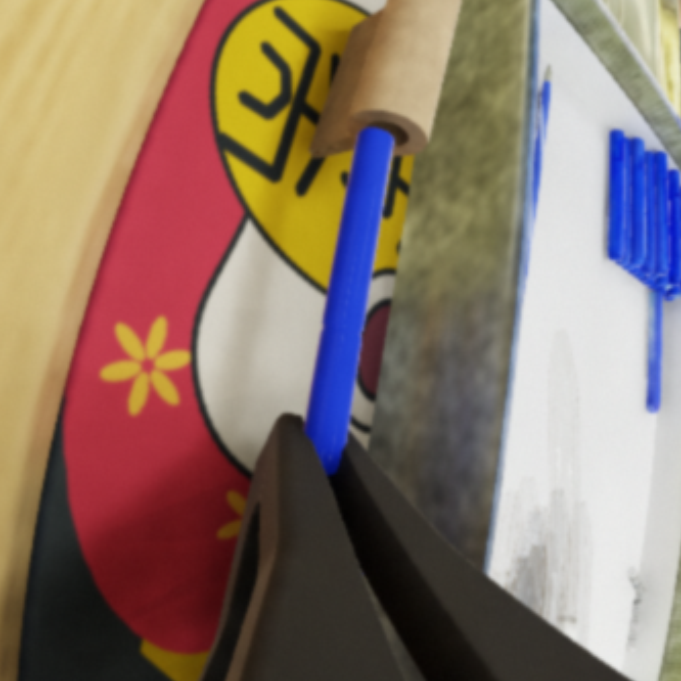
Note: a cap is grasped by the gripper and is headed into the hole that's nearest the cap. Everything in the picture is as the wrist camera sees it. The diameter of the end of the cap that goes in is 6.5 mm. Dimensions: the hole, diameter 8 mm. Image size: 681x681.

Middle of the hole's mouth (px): (386, 133)
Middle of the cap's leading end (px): (375, 136)
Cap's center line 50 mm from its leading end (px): (325, 434)
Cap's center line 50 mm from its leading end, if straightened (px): (296, 428)
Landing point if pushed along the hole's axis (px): (378, 125)
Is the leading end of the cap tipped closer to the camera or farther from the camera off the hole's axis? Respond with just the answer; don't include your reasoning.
Closer
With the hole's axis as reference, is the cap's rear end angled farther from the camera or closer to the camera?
Farther
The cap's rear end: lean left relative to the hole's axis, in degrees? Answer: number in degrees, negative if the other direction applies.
-5
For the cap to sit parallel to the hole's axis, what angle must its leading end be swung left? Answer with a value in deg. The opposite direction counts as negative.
-5
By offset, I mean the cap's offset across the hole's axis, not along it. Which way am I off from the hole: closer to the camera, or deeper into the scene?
Closer to the camera.
